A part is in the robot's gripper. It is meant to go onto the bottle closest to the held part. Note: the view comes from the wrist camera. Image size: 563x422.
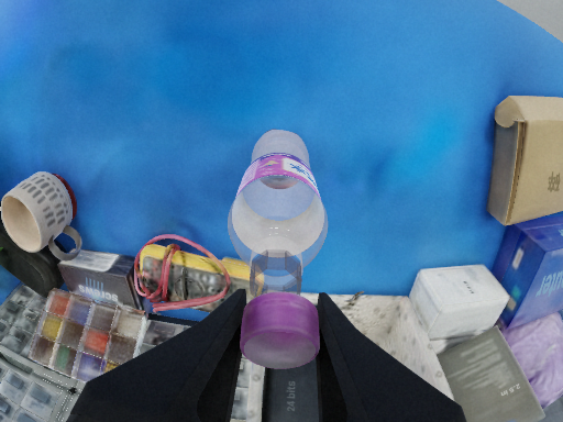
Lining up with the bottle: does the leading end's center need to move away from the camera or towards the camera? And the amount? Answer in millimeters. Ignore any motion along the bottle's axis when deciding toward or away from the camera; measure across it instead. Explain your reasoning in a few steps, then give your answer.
Leading end at [280, 316], bottle at [275, 287]
Gap along the axis ≈ 17.5 mm
Pushed straight on, it lands at [280, 288]
Its miss has a component of 0.5 px away from the camera
Scale that way ≈ 1.63 px/mm
Offset = 0.5 / 1.63 = 0.3 mm
Answer: 0.3 mm towards

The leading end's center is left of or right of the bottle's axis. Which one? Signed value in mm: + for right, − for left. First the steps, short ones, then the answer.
Leading end at [280, 316], bottle at [275, 287]
Gap along the axis ≈ 17.5 mm
Pushed straight on, it lands at [280, 288]
Its miss has a component of 5.3 px right
Scale that way ≈ 2.23 px/mm
Offset = 5.3 / 2.23 = 2.4 mm
Answer: 2.4

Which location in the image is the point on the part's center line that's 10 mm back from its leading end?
[280, 336]

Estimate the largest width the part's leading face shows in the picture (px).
75

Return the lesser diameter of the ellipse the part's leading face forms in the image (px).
46

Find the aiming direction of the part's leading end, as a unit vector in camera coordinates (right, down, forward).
[0.02, -0.50, 0.87]

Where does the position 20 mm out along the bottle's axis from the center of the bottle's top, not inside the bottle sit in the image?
[274, 320]

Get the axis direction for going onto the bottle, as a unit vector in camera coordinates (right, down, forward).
[0.00, -0.45, 0.89]

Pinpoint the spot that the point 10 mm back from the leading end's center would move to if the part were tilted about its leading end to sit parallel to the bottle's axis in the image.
[280, 336]

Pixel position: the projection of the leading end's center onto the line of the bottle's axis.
[274, 316]
